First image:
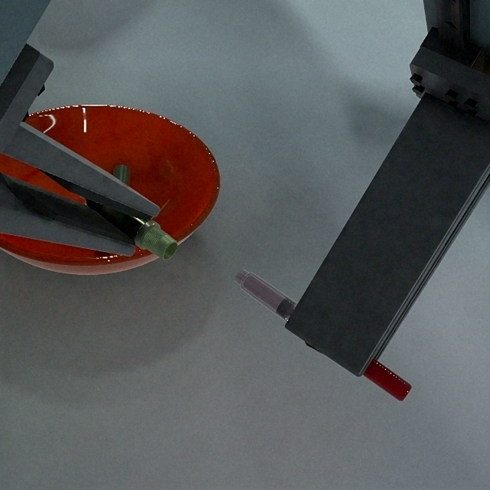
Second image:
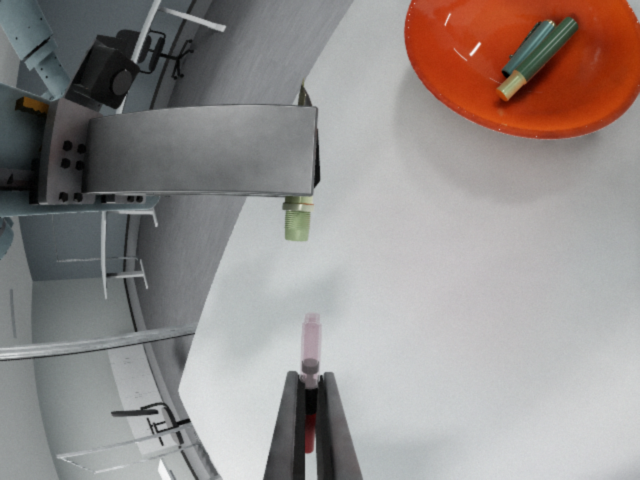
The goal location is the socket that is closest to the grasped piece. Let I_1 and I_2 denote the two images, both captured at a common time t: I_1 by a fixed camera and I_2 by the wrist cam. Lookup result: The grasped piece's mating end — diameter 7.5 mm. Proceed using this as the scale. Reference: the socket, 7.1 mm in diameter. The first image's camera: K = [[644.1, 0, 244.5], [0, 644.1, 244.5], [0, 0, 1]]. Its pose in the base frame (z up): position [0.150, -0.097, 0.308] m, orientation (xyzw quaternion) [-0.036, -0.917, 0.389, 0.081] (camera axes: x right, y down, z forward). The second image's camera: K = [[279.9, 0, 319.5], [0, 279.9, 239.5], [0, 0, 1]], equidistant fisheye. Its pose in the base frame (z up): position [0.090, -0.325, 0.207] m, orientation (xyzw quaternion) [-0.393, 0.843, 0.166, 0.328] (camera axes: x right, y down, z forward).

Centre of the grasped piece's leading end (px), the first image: (239, 275)
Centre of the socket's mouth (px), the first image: (170, 250)
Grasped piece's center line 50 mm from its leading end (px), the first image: (353, 356)
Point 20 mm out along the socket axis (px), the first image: (211, 279)
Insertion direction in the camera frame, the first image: [-0.77, -0.51, 0.38]
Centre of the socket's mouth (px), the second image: (296, 240)
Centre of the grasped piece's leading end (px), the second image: (312, 315)
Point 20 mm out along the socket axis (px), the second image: (293, 294)
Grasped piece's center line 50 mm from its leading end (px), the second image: (308, 419)
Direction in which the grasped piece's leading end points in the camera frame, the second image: [0.05, -0.99, -0.12]
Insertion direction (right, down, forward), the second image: [0.06, -0.99, -0.11]
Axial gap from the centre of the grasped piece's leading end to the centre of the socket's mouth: 25.3 mm
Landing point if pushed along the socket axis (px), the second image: (316, 243)
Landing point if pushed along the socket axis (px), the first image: (187, 239)
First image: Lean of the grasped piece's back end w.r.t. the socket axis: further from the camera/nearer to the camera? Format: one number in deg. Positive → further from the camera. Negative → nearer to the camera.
1
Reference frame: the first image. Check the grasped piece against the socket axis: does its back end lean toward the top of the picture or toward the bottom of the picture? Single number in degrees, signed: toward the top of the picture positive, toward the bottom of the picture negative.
-1
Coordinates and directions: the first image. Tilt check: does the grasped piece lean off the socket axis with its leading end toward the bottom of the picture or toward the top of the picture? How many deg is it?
Up, 1°
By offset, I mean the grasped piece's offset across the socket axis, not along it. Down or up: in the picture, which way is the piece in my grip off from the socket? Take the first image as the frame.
up
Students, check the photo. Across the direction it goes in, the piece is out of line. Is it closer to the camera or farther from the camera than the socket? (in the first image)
Farther
